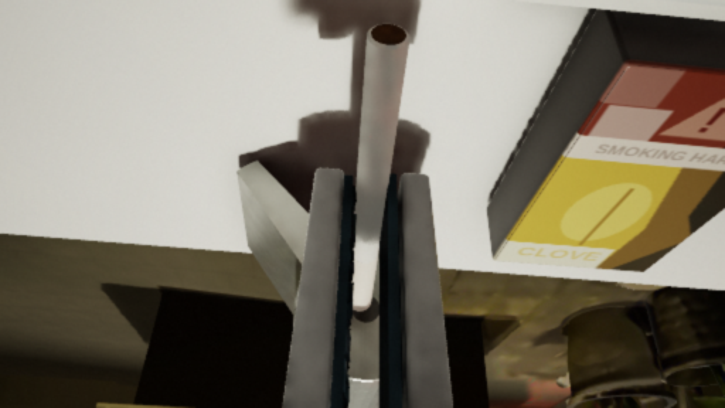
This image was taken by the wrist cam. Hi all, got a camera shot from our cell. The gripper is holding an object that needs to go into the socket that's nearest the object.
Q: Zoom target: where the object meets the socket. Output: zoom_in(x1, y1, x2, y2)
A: zoom_in(280, 220, 430, 370)
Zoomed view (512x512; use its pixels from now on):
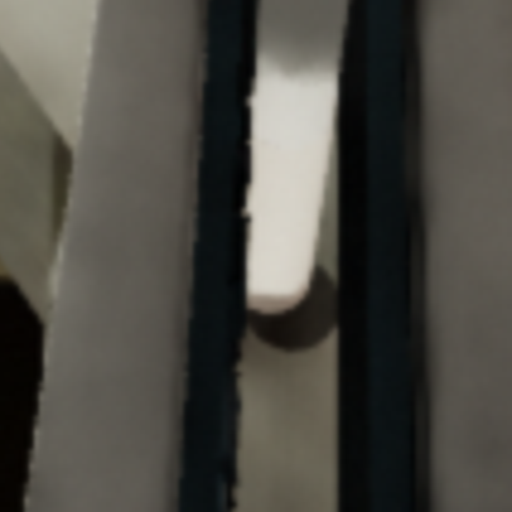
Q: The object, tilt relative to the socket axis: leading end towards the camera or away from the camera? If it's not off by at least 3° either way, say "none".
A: towards
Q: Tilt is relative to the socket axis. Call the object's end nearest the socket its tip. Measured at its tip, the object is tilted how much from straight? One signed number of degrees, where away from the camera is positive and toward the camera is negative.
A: -4°
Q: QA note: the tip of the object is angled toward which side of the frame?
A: Right
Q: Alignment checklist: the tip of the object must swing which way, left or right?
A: left
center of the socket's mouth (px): [290, 302]
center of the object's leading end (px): [269, 278]
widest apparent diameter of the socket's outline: 101 px
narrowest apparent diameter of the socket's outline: 94 px
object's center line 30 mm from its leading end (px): [291, 80]
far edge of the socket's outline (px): [304, 257]
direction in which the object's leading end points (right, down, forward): [-0.06, 0.62, 0.78]
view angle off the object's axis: 28°
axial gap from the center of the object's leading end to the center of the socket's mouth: 0.35 cm
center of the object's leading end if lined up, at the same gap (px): [295, 287]
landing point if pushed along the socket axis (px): [265, 294]
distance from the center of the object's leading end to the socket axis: 0.23 cm
